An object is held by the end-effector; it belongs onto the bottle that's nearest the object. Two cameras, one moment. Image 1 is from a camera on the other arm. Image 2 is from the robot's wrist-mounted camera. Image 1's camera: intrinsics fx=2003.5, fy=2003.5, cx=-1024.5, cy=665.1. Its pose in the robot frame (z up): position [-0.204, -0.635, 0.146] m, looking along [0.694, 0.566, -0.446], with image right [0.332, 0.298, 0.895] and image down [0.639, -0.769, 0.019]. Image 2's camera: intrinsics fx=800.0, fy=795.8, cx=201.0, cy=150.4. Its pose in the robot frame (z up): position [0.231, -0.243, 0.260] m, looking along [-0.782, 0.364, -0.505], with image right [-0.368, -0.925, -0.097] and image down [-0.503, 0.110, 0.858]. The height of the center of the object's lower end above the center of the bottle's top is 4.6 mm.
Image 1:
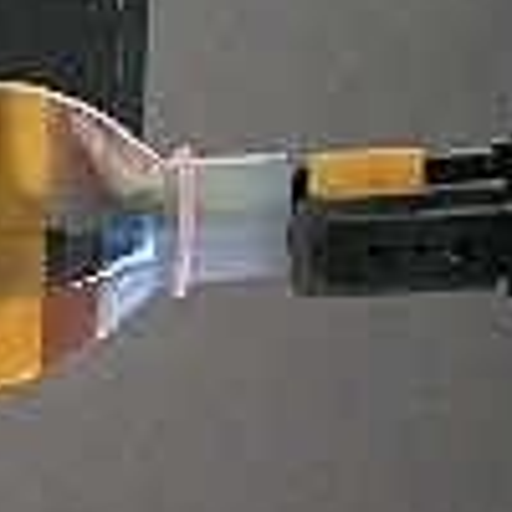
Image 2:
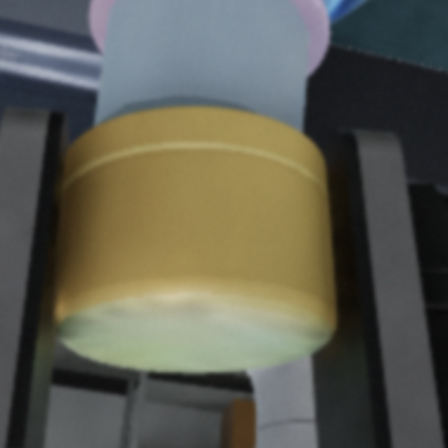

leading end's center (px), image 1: (305, 227)
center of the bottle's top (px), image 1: (282, 213)
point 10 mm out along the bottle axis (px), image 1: (334, 210)
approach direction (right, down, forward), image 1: [-0.89, -0.02, 0.45]
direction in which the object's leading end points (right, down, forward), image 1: [-0.85, -0.04, 0.53]
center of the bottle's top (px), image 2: (195, 154)
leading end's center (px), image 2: (193, 173)
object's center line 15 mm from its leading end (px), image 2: (193, 289)
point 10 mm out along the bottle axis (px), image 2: (187, 224)
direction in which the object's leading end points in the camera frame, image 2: [0.00, -0.87, 0.48]
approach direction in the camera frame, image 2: [0.10, -0.86, 0.51]
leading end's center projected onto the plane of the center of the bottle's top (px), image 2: (197, 141)
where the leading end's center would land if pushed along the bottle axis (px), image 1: (281, 228)

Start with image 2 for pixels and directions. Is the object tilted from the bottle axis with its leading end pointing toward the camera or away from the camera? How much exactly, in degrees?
1° toward

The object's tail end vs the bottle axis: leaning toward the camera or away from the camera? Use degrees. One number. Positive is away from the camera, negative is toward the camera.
1

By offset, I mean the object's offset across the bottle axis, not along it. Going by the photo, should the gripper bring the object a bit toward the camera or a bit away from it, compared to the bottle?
A bit away from the camera, 3.4 mm.

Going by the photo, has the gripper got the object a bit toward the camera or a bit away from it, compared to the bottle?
A bit toward the camera, 3.4 mm.

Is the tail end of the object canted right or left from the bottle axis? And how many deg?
6° right

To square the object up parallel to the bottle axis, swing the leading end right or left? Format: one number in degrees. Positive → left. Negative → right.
-6

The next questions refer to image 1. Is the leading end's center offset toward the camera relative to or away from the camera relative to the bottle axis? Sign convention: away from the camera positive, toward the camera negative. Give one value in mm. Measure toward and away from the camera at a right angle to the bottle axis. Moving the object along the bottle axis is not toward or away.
0.8
